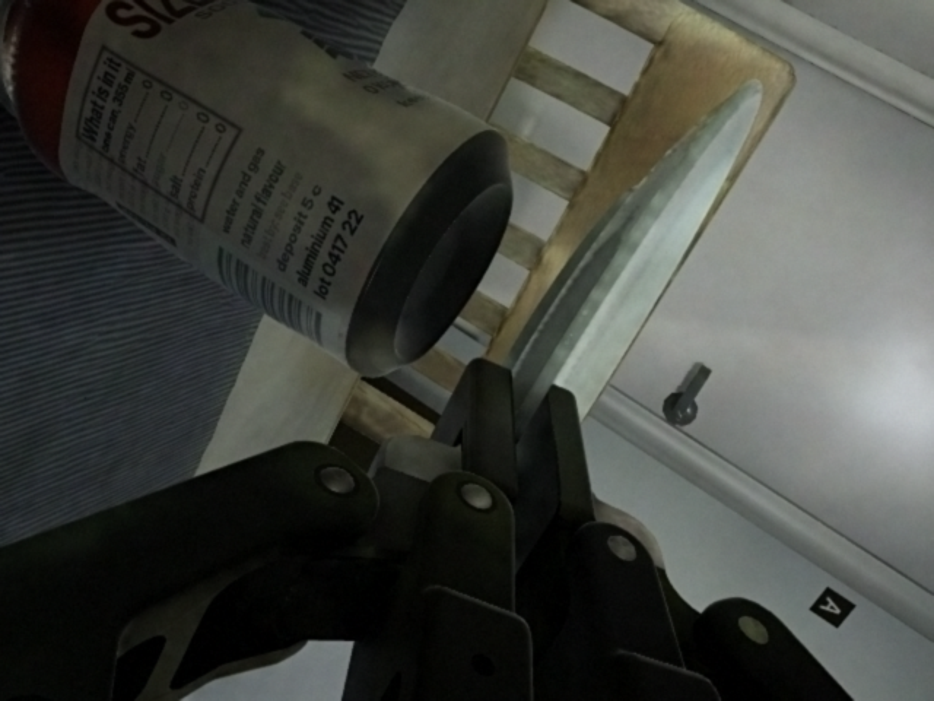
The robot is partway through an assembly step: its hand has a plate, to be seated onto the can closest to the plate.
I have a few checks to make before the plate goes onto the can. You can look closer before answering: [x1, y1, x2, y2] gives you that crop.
[300, 120, 740, 560]
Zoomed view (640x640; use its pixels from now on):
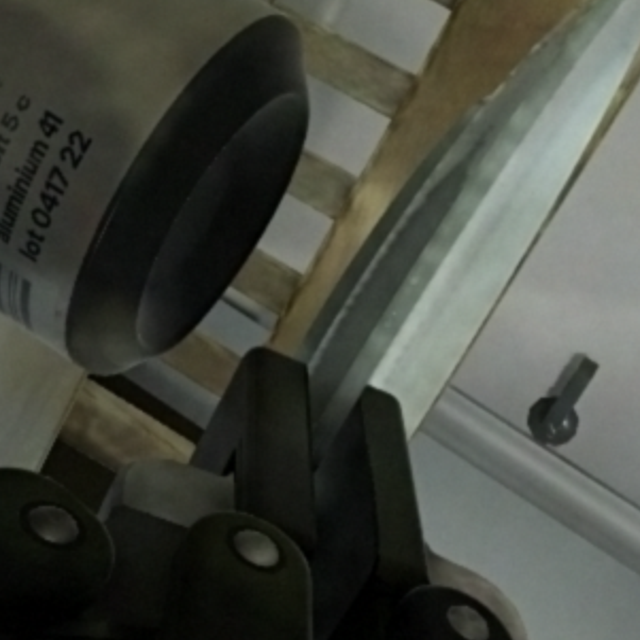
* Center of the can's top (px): x=219, y=232
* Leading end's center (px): x=369, y=303
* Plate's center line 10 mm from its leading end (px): x=420, y=336
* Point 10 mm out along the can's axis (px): x=269, y=264
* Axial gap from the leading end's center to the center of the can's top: 25.8 mm
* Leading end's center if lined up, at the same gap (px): x=351, y=317
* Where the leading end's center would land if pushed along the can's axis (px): x=241, y=221

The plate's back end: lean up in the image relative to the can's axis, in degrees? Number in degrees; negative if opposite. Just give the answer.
1

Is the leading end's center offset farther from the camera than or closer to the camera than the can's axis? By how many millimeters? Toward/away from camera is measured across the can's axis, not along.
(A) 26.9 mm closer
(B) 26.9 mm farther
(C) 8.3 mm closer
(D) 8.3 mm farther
D

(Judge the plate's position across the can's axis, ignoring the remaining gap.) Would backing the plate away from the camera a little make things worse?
Yes

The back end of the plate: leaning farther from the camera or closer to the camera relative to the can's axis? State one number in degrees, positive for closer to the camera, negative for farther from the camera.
0
